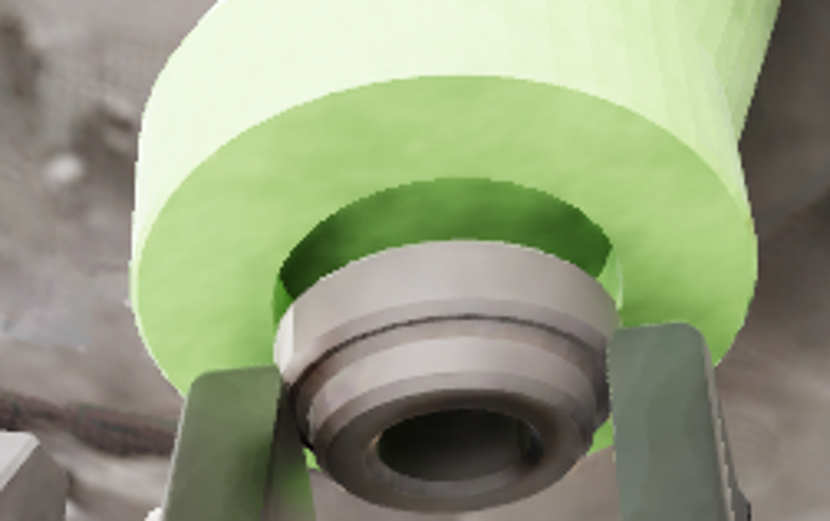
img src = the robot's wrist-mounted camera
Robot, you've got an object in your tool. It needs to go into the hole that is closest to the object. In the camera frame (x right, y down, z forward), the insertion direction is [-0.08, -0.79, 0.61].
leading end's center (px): (448, 333)
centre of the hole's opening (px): (448, 304)
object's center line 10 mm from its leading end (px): (454, 454)
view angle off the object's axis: 58 degrees
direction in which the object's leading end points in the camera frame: [-0.07, -0.86, 0.50]
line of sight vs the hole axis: 49 degrees
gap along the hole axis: 2 mm
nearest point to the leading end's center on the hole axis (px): (449, 329)
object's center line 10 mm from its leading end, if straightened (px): (455, 443)
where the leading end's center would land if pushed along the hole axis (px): (446, 308)
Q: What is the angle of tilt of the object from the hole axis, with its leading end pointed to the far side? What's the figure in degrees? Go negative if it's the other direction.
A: -8
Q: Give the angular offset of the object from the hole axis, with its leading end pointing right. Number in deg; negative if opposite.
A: +1
